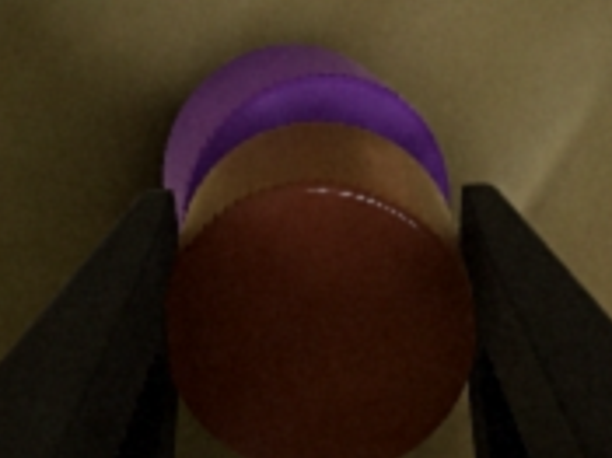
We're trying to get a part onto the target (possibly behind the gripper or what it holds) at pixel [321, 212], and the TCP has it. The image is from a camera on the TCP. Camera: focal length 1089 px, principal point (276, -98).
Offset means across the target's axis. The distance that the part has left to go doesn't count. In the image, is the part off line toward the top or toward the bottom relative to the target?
Toward the bottom
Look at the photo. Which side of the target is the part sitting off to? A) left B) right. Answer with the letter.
A
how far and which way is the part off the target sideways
1.9 mm left
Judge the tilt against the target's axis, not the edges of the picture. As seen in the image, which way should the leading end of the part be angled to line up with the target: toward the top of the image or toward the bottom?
bottom
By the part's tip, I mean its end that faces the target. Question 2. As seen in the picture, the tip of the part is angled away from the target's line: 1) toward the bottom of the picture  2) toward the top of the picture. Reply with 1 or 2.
2
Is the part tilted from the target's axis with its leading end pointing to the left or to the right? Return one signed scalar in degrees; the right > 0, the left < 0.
+15
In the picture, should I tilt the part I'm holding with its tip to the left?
Yes
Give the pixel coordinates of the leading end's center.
(318, 253)
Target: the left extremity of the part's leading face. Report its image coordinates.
(181, 249)
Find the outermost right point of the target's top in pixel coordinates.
(452, 201)
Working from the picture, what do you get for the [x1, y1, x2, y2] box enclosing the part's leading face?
[181, 120, 457, 381]
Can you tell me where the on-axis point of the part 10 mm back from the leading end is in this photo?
(318, 299)
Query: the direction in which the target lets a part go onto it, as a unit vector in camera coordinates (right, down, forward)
[-0.23, -0.08, 0.97]
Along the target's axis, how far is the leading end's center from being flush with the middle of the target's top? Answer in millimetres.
5.7 mm
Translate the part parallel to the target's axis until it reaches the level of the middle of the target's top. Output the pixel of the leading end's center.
(305, 233)
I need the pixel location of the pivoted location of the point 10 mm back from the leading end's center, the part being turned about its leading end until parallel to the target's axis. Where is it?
(345, 293)
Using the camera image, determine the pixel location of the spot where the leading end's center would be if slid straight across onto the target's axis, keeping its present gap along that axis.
(335, 231)
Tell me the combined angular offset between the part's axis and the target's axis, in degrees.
16
